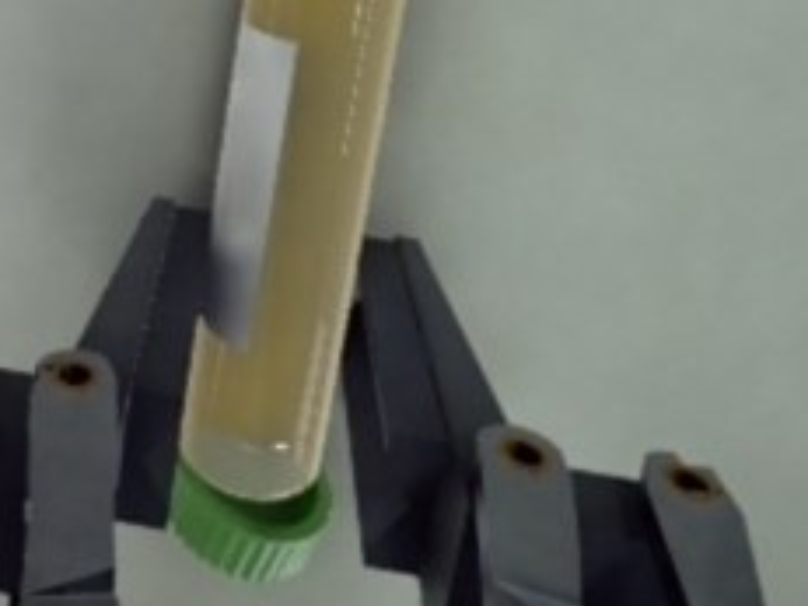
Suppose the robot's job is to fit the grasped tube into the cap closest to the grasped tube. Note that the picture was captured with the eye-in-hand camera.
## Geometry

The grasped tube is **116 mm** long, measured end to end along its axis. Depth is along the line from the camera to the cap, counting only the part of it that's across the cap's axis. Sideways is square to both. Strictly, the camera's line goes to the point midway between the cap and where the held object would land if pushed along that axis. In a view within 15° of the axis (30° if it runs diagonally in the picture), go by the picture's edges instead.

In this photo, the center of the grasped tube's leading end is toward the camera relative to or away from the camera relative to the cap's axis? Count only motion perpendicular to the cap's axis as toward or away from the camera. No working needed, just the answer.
Toward
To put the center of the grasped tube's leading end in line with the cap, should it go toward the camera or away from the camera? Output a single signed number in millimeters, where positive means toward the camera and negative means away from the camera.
-5.1
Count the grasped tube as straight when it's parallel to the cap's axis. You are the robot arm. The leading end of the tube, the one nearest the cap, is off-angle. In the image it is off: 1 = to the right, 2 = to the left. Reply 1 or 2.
1
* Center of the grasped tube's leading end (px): [249, 448]
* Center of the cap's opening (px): [253, 465]
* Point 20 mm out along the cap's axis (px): [291, 386]
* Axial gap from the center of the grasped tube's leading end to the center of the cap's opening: 6.7 mm
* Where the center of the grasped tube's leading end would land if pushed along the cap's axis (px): [236, 474]
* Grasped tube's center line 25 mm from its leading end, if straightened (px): [298, 345]
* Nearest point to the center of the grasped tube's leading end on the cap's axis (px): [266, 439]
